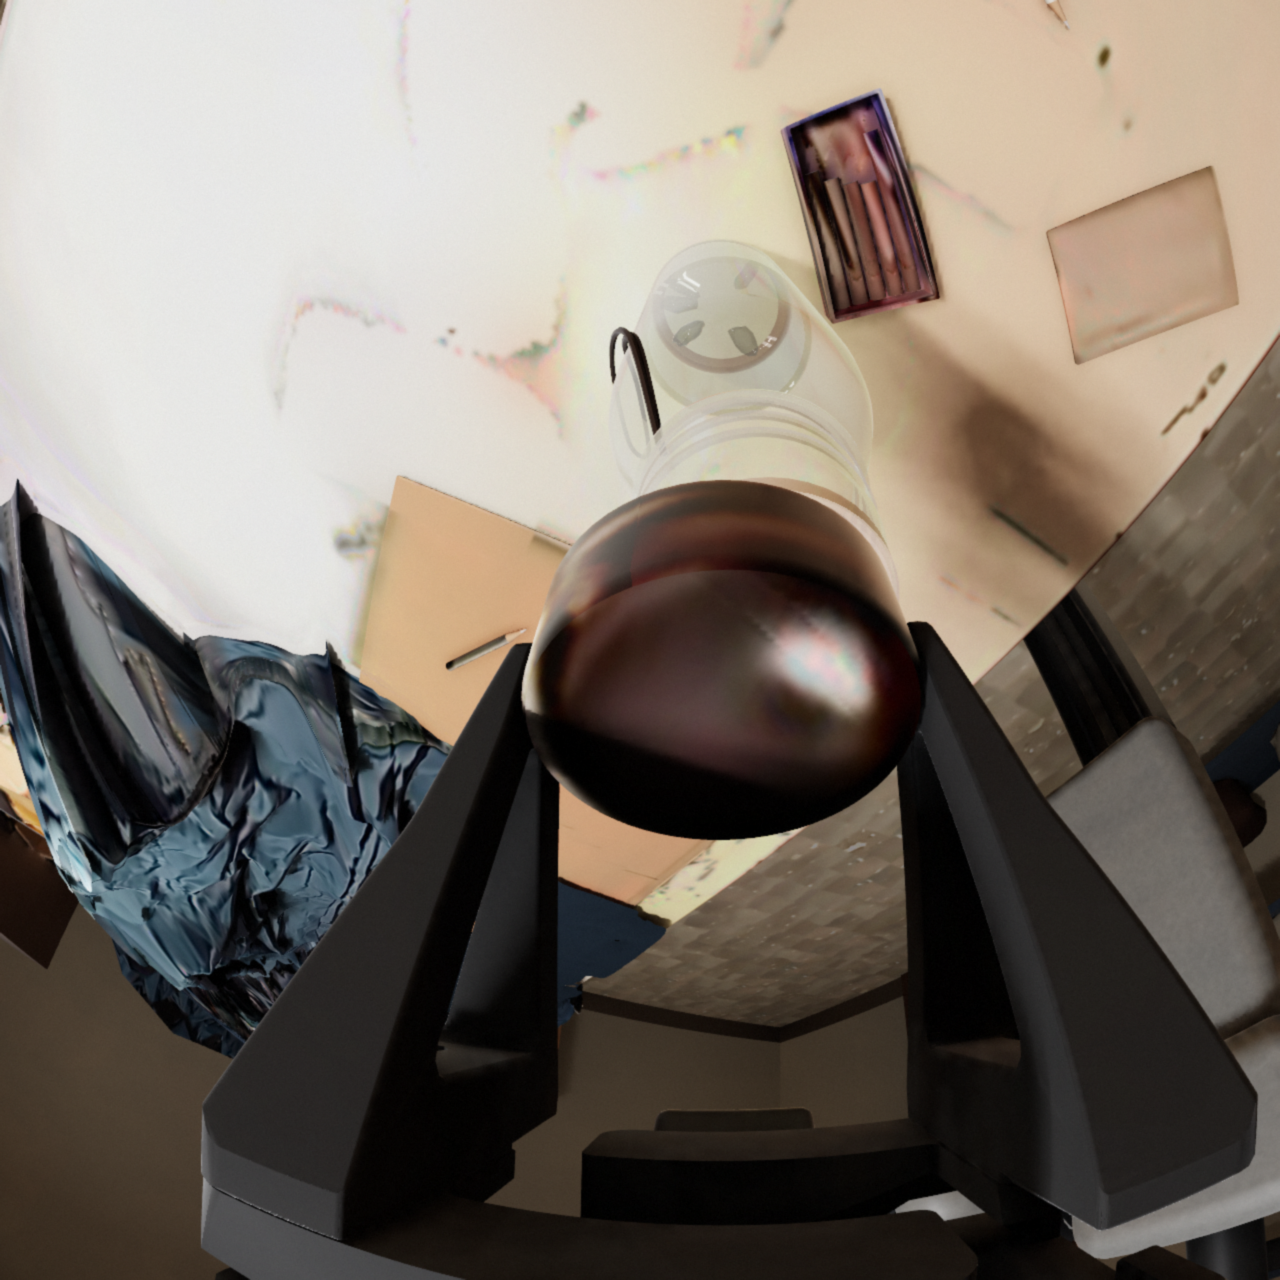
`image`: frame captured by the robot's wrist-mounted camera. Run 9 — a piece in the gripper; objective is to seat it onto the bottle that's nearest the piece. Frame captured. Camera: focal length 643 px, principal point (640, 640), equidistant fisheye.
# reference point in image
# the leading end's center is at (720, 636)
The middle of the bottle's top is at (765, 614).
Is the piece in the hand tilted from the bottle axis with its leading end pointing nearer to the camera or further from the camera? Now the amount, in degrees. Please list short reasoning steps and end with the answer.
If it were straight, the piece would be seen about 40° from end-on
It's seen about 40° from end-on
Its tail end leans 40 - 40 = 0°
Answer: 0 deg
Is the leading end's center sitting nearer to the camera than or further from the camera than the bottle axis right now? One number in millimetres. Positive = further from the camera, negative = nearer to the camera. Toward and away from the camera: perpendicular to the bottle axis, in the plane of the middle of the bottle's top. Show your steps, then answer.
Leading end at (720, 636), bottle at (765, 614)
Gap along the axis ≈ 9.7 mm
Pushed straight on, it lands at (719, 597)
Its miss has a component of 19.3 px nearer to the camera
Scale that way ≈ 4.76 px/mm
Offset = 19.3 / 4.76 = 4.1 mm
Answer: -4.1
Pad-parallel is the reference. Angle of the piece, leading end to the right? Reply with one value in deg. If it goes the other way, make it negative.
0
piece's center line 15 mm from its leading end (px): (723, 707)
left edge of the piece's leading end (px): (551, 648)
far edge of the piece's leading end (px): (730, 748)
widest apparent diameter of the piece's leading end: 347 px
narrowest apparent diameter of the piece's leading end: 271 px
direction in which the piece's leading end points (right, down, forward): [0.07, -0.65, 0.75]
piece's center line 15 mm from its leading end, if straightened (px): (721, 707)
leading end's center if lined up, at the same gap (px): (769, 652)
